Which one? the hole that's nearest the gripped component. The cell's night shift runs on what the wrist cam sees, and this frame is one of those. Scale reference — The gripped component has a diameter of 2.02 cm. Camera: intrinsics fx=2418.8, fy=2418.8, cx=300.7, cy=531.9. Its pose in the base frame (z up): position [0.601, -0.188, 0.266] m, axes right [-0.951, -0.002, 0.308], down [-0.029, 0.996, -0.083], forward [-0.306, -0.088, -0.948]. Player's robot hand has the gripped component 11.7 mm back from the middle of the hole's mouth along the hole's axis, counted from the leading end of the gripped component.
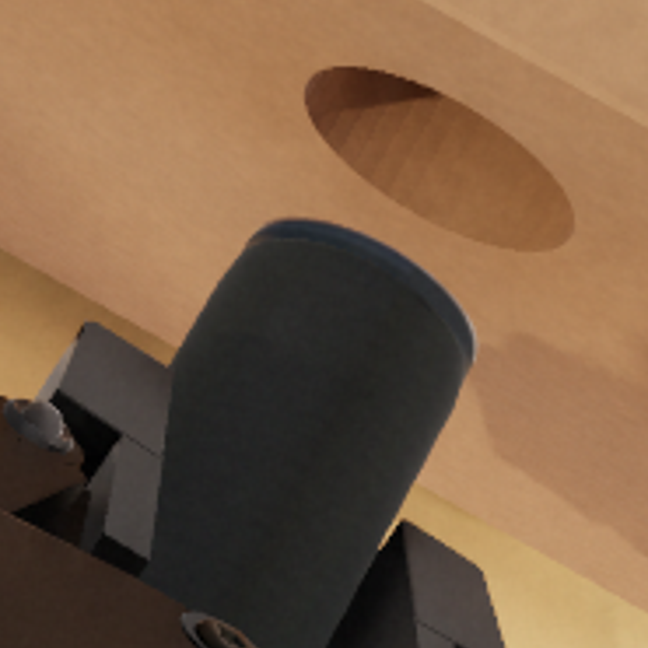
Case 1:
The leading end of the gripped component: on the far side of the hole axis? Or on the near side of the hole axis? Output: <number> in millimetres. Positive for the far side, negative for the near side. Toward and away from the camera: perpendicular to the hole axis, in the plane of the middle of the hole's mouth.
2.3

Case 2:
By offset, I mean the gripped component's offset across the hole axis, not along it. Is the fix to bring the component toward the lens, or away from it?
Toward the lens, 2.3 mm.

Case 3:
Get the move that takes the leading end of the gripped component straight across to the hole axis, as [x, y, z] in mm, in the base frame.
[0.6, -0.3, 2.2]

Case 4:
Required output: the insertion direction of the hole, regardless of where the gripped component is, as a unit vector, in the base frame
[-0.50, -0.86, 0.00]

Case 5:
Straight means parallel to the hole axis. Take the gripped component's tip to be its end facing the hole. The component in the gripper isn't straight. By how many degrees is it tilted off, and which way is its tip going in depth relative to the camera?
8°, tip away from the camera

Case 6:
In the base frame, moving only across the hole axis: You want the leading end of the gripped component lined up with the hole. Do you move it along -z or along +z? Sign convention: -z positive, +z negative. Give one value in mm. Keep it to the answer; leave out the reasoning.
-2.2

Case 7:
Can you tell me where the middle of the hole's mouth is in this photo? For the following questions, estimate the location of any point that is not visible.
(437, 162)

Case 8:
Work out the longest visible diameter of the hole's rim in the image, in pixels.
306

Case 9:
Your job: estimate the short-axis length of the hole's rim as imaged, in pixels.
119

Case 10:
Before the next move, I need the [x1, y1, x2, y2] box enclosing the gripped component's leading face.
[249, 215, 479, 376]

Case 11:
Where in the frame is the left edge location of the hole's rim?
(305, 85)

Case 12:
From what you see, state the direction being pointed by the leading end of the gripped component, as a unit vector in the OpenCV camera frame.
[0.45, -0.82, 0.36]

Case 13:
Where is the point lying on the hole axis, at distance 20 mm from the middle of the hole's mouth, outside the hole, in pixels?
(312, 380)

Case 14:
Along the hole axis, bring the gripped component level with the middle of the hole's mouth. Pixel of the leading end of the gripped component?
(434, 173)

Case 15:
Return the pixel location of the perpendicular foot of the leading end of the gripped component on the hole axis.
(365, 288)
